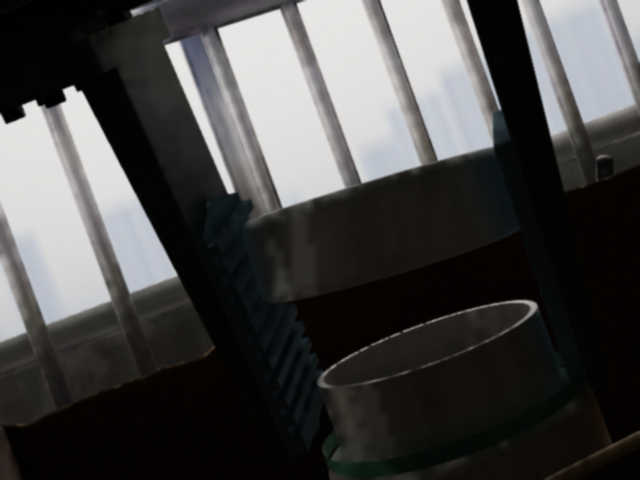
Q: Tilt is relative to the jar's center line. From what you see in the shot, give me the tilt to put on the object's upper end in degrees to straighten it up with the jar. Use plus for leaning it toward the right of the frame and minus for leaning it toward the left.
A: -4°
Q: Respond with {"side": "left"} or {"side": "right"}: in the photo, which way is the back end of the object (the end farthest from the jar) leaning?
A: {"side": "right"}
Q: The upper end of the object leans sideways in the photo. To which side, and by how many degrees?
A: Right, 4°
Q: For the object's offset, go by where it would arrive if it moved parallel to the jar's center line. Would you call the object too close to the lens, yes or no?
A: No
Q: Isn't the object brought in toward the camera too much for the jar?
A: No
